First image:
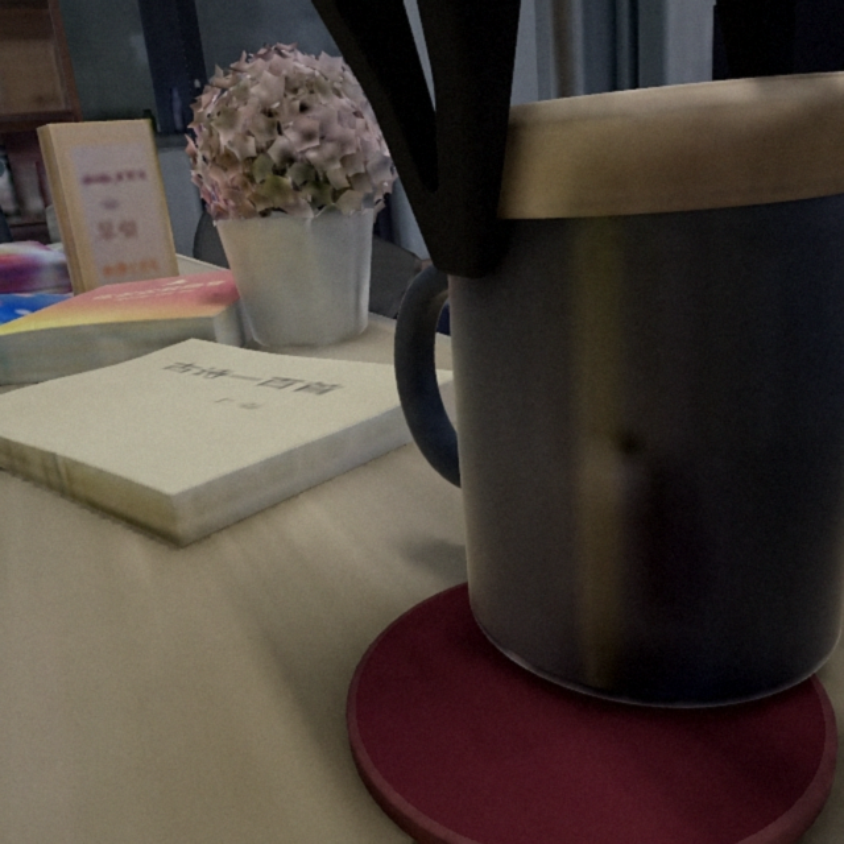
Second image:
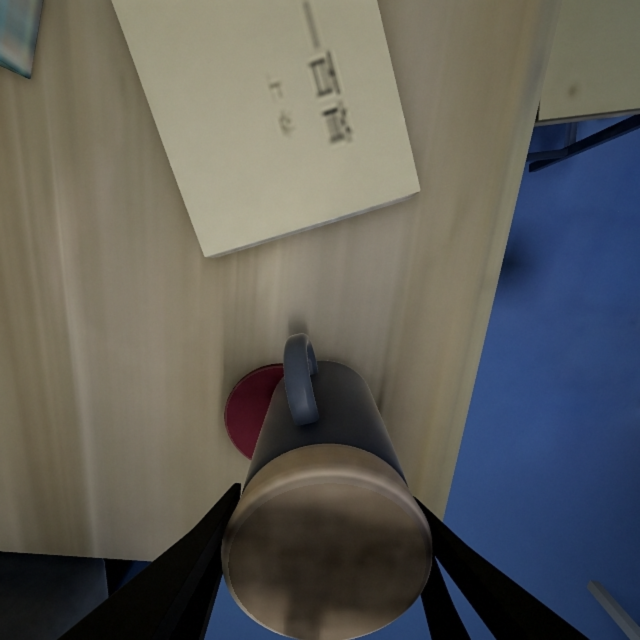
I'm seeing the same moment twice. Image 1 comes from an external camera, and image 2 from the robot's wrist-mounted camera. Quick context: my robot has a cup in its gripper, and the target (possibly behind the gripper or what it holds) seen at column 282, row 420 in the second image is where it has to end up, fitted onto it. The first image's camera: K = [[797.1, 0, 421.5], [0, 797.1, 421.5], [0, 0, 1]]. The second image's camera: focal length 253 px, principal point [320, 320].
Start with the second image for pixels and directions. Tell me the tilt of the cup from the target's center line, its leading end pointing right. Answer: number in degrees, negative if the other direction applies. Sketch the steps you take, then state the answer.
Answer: Leading end at [322, 408]
50 mm back along its center line: [324, 455]
If it were straight, that would be at [324, 455]
The difference has a component of 0.1 px right
At about 1.7 px/mm, that's 0.1 / 1.7 = 0.1 mm
Its tail end leans asin(0.1 / 50) = 0° that way
So: 0
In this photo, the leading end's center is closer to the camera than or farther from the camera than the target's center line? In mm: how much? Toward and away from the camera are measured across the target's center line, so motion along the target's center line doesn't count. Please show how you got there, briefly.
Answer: The second image: leading end at [322, 408], target at [282, 420]
The first image: leading end at [643, 594], target at [577, 678]
Let g be the gap along the axis, d the offset away from the second image's camera, and s the offset to the right in the second image
s ≈ 29.9 mm
In the second image it looks -13.7 mm out along the axis: 0.56 g + 0.82 d - 0.1 s = -13.7
In the first image it looks 18.8 mm out along the axis: 0.8 g - 0.48 d + 0.35 s = 18.8
Solving: g = 1.8 mm, d = -14.3 mm
So: 14.3 mm closer
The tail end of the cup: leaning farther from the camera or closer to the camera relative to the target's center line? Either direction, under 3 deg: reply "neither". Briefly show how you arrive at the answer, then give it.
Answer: If it were straight, the cup would be seen about 31° from end-on
It's seen about 32° from end-on
Its tail end leans 32 - 31 = 1° farther from the camera, so its leading end points closer to the camera
So: neither
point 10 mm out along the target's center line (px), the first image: [575, 635]
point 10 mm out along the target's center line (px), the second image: [281, 428]
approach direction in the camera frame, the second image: [-0.01, -0.21, 0.98]
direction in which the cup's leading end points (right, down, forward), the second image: [-0.02, -0.21, 0.98]
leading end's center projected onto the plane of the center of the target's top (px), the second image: [322, 407]
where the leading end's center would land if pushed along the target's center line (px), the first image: [643, 601]
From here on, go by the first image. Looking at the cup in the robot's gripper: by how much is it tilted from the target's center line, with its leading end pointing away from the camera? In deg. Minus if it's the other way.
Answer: 0
